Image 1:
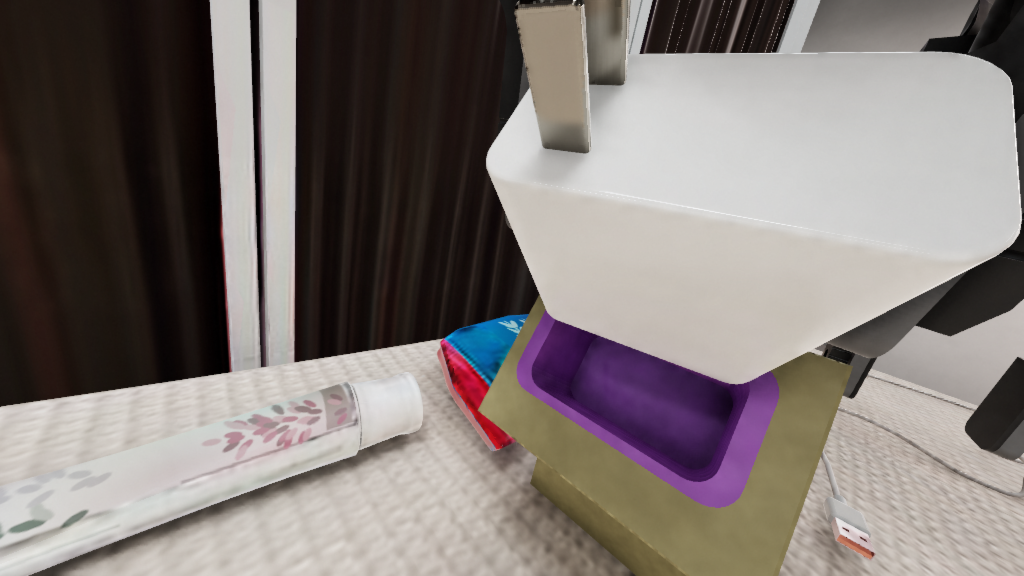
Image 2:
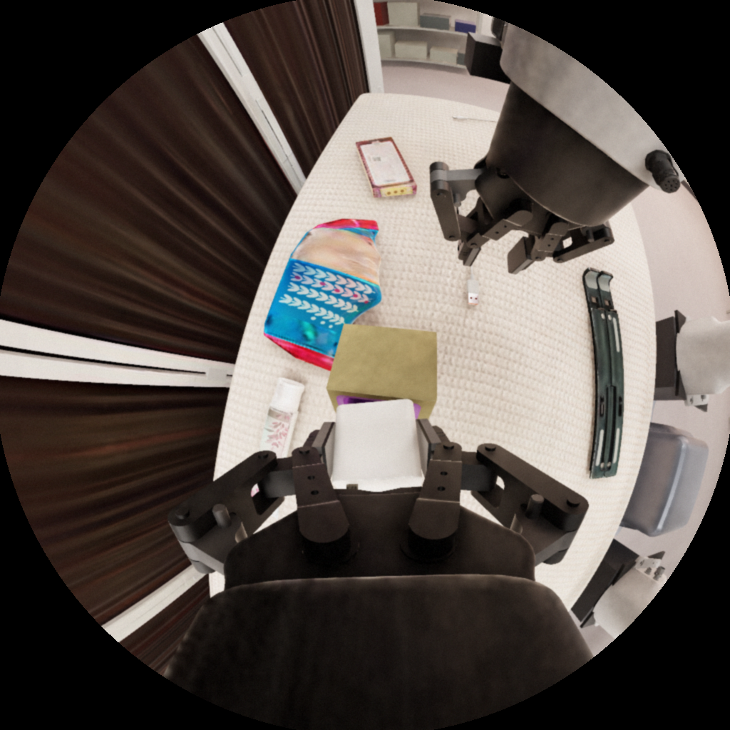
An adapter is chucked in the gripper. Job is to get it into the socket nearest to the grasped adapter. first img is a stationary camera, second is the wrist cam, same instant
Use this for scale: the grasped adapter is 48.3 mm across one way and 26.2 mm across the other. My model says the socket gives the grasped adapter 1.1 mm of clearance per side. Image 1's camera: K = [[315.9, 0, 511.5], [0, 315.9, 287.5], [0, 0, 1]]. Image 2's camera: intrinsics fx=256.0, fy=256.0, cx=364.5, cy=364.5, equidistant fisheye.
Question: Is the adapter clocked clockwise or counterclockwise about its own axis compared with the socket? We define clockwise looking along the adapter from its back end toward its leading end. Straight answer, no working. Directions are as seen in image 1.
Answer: Counterclockwise

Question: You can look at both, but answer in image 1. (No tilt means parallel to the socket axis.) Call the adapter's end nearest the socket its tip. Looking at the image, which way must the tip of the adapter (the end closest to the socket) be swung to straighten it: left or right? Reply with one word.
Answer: right

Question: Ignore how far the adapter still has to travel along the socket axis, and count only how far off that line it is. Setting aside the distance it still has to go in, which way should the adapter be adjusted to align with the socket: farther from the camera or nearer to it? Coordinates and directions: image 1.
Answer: Nearer

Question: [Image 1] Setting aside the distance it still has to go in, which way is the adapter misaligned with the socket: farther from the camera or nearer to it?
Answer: Farther

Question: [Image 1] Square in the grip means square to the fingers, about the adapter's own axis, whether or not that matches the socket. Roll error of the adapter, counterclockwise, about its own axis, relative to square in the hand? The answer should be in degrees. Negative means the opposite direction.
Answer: 6
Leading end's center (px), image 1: (648, 300)
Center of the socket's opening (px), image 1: (623, 376)
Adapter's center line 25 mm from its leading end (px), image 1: (664, 242)
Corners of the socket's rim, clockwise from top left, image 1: (567, 298), (757, 373), (708, 494), (524, 379)
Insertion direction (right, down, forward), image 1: [0.46, 0.39, 0.80]
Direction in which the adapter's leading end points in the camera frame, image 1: [0.26, 0.45, 0.86]
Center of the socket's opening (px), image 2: (378, 409)
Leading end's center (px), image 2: (375, 412)
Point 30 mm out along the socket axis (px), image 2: (372, 448)
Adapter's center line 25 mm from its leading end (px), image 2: (376, 447)
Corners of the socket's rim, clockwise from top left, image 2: (341, 396), (414, 405), (410, 420), (346, 413)
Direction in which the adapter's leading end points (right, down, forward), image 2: [0.00, -0.74, 0.68]
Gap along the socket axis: 10.7 mm
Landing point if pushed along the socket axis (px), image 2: (378, 398)
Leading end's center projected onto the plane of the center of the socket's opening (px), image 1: (653, 314)
